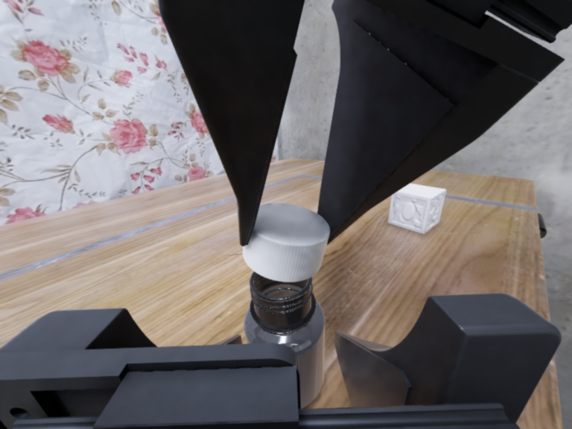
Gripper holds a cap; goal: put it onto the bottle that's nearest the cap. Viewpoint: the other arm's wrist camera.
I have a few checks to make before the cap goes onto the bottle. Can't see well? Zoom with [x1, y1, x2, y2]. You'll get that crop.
[220, 220, 370, 370]
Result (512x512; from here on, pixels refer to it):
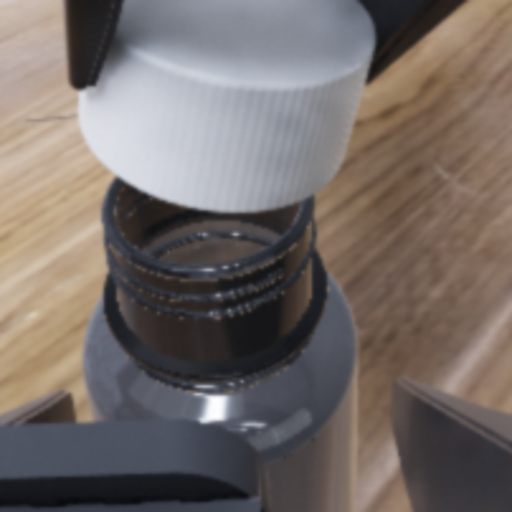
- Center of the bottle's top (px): (207, 193)
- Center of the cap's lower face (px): (213, 117)
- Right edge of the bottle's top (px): (313, 183)
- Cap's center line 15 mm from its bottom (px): (230, 24)
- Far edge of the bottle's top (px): (203, 132)
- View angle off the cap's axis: 54°
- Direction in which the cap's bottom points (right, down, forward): [-0.15, 0.89, 0.44]
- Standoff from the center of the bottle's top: 17.8 mm
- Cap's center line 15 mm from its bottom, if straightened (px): (206, 20)
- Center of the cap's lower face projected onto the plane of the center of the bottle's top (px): (221, 218)
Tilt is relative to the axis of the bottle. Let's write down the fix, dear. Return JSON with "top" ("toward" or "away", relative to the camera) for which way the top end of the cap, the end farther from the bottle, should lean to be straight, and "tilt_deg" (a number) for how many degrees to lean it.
{"top": "away", "tilt_deg": 4}
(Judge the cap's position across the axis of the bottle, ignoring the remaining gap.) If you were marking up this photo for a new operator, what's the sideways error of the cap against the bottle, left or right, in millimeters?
Right, 1.8 mm
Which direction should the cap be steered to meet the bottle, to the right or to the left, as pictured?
It should be steered to the left.
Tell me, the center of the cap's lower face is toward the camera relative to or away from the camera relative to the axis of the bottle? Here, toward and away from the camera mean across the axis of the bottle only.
Toward
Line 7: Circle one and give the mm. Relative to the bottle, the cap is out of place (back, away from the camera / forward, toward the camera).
Forward, toward the camera, 6.1 mm
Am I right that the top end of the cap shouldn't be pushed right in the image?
Yes
